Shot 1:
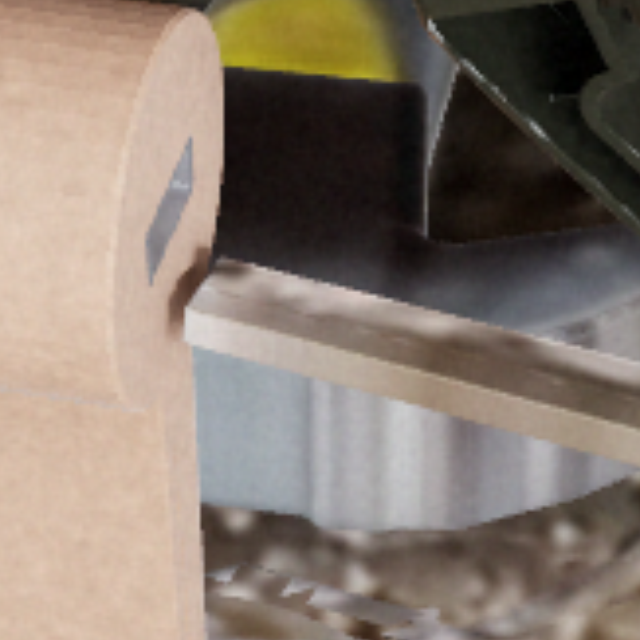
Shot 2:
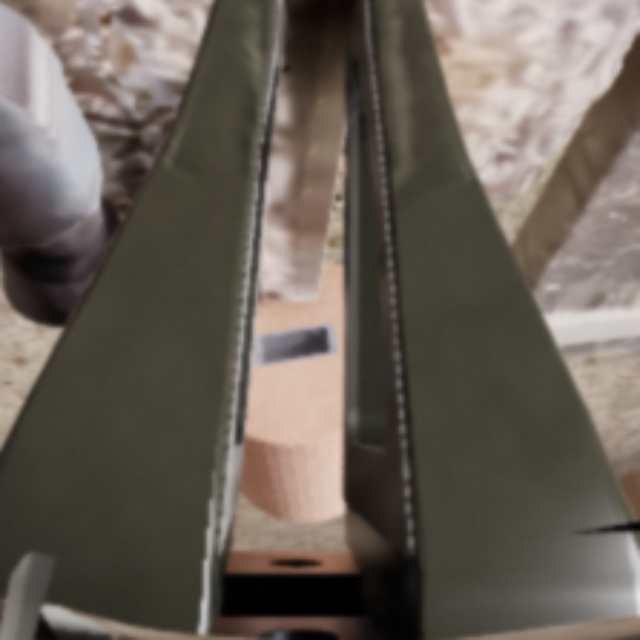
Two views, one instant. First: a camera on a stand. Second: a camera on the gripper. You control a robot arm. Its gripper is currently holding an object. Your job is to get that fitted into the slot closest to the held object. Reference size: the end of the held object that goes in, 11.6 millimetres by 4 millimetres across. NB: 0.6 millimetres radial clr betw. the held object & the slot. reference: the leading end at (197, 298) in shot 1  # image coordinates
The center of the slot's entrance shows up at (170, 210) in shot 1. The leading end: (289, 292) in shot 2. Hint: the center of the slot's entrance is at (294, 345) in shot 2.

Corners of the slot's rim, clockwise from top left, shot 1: (187, 145), (190, 189), (152, 276), (149, 232)
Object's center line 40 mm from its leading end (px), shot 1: (604, 404)
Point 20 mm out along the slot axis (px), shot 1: (379, 241)
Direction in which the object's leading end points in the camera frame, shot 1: [-0.91, -0.22, 0.34]
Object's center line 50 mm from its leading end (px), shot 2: (304, 121)
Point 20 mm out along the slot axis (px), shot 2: (288, 296)
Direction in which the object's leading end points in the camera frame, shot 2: [-0.12, 0.58, 0.81]
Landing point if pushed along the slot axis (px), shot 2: (290, 298)
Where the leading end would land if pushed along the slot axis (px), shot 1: (173, 294)
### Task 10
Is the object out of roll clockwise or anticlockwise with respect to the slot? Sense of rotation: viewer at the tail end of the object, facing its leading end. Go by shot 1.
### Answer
Clockwise
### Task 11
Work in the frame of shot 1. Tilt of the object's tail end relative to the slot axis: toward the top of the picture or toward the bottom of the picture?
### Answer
Down
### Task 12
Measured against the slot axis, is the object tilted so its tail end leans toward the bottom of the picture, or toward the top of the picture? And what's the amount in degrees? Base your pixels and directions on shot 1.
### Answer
Down, 6°
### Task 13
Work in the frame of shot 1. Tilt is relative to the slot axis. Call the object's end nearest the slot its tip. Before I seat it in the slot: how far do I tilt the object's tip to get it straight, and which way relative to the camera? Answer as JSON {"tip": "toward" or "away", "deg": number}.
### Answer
{"tip": "toward", "deg": 3}
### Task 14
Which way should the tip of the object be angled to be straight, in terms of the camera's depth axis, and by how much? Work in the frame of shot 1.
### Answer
Toward the camera, 3°
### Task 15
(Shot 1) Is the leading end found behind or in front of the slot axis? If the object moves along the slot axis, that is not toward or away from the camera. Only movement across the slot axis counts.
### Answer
Behind
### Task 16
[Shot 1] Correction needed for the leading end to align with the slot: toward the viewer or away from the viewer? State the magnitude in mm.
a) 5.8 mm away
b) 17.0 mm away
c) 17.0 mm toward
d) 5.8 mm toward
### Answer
d
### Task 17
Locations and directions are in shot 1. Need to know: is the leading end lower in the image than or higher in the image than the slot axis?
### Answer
Lower
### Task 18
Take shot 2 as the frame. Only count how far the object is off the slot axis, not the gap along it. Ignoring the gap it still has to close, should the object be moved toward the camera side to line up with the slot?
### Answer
Yes
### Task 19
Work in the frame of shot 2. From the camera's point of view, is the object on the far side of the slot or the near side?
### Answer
The far side
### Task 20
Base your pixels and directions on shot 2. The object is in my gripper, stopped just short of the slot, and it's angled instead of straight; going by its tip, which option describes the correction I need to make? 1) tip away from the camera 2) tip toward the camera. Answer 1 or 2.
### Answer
1
